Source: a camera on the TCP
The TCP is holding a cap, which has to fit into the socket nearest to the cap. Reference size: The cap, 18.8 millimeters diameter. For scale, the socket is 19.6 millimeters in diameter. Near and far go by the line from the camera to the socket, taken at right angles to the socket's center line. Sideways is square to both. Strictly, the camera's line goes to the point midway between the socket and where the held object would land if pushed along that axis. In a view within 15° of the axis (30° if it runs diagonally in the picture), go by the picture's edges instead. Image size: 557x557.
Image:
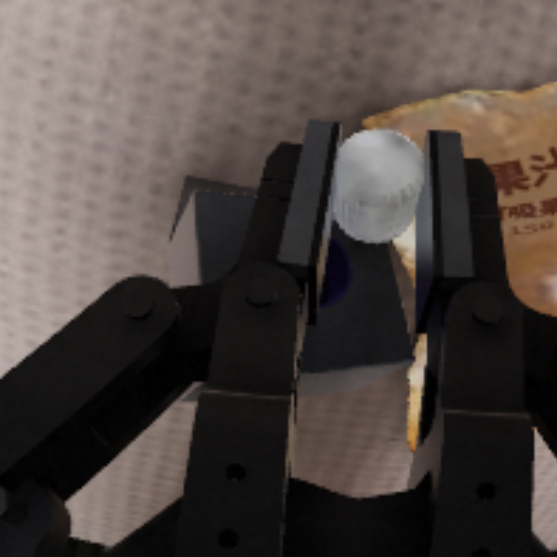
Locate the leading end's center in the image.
(373, 208)
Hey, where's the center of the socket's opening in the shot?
(310, 265)
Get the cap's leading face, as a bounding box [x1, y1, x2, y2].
[333, 174, 414, 244]
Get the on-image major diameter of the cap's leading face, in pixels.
82
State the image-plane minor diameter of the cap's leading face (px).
70
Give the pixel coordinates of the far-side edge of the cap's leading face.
(396, 180)
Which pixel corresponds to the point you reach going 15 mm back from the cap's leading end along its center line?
(378, 175)
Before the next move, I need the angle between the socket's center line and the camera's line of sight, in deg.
31
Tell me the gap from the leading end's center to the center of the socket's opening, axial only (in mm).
14.1
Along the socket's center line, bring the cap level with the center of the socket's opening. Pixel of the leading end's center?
(349, 233)
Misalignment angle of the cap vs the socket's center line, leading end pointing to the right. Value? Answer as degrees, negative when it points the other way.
+16
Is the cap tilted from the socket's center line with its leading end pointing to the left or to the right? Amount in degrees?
16° right
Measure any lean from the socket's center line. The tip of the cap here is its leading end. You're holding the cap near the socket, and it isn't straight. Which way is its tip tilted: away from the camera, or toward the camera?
away
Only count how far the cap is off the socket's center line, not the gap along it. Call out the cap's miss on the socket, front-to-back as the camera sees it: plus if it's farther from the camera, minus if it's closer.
+14.5 mm
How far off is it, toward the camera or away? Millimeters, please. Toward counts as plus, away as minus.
-14.5 mm
